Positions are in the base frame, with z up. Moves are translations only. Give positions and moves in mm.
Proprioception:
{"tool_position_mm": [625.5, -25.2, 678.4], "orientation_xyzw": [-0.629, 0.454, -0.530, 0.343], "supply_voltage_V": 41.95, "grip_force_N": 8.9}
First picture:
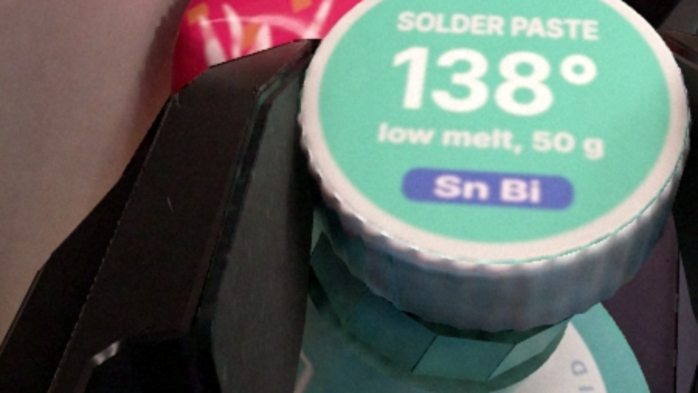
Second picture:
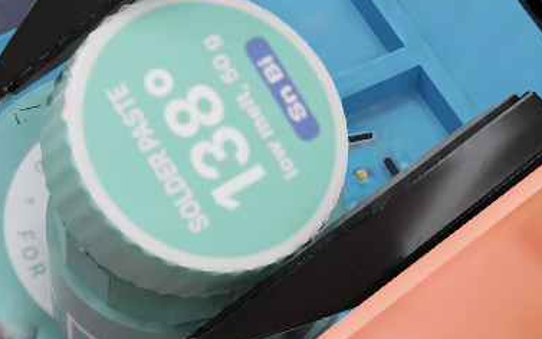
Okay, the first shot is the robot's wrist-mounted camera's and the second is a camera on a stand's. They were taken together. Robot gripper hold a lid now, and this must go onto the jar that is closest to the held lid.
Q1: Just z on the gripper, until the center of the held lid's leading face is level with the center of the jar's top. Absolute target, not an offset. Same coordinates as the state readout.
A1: [625.5, -25.2, 669.9]
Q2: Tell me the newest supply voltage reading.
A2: 41.95 V
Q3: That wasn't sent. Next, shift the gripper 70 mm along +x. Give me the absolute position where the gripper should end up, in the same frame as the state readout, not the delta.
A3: [695.5, -25.2, 678.4]
